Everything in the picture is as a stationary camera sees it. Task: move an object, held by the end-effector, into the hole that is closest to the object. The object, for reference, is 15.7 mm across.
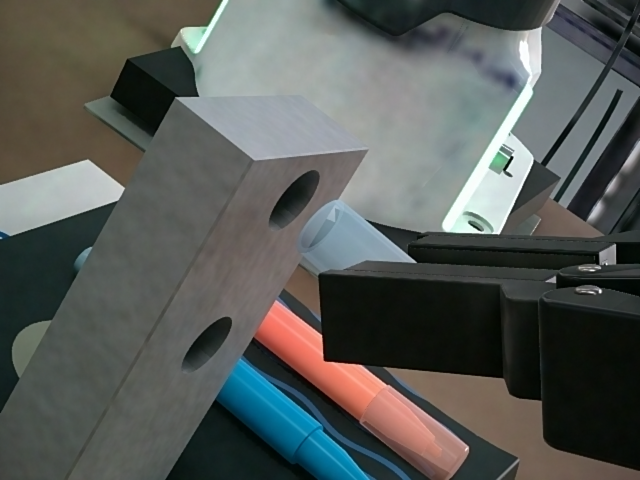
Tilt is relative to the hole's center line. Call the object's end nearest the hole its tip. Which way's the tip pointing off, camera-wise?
Away from the camera.
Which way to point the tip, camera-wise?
Toward the camera.
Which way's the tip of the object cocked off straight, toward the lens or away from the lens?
Away
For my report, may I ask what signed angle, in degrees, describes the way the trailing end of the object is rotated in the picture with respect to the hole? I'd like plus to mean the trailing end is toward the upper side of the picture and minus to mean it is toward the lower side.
-1.8°
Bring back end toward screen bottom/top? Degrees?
Toward screen top, 1.8°
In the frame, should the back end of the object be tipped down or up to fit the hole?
up
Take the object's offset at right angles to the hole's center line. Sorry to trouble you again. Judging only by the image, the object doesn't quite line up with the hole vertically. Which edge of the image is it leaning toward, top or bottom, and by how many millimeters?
Bottom, 1 mm
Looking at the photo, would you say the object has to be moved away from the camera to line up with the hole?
Yes
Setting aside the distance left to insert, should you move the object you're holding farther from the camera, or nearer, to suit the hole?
Farther
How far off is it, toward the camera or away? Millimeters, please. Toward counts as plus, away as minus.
+2 mm
